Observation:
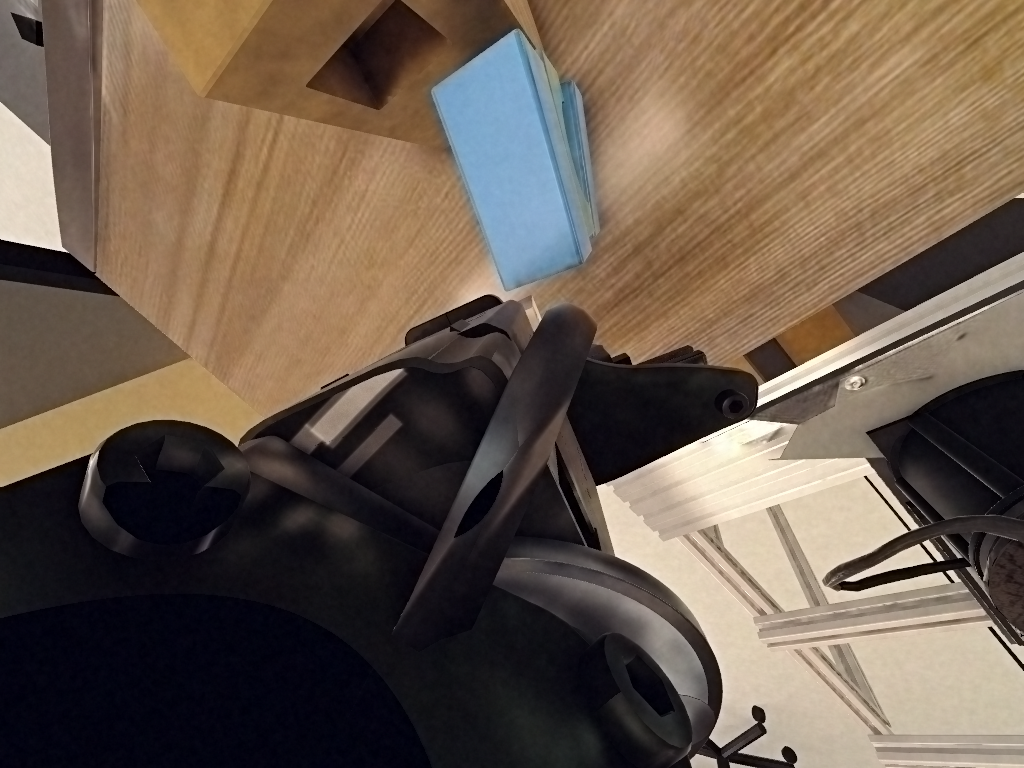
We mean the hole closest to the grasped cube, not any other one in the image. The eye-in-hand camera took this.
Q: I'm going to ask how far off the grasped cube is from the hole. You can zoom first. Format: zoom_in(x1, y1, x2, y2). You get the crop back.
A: zoom_in(130, 0, 680, 550)
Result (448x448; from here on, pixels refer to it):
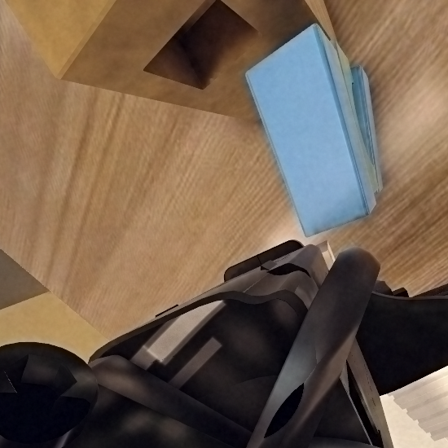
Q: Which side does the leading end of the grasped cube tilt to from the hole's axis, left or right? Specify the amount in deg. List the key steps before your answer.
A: Leading end at (298, 258)
10 mm back along its center line: (307, 277)
If it were straight, that would be at (307, 277)
The difference has a component of 0.1 px right
At about 2.15 px/mm, that's 0.1 / 2.15 = 0.0 mm
Its back end leans asin(0.0 / 10) = 0° that way
=> 0°
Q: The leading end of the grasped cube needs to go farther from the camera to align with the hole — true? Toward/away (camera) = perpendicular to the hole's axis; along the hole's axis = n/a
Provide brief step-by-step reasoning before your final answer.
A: Leading end at (298, 258), hole at (206, 51)
Gap along the axis ≈ 80.6 mm
Pushed straight in, it lands at (198, 52)
Its miss has a component of 3.7 px closer to the camera
Scale that way ≈ 1.76 px/mm
Offset = 3.7 / 1.76 = 2.1 mm
=> Yes
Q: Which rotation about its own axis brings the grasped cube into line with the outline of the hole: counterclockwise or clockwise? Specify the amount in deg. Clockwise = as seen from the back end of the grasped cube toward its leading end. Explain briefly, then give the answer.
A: Across its leading end, its midline runs from (269, 271) to (327, 244)
Matched to the hole, that would run from (272, 269) to (326, 246)
So it's rolled about 17° clockwise
=> 17° counterclockwise
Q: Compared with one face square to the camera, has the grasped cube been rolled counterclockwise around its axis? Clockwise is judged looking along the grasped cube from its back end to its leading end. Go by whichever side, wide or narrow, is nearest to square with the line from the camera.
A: Yes
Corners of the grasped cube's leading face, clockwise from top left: (274, 264), (327, 239), (328, 249), (263, 280)
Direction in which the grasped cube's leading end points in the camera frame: [-0.43, -0.84, -0.33]
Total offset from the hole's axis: 3.5 mm
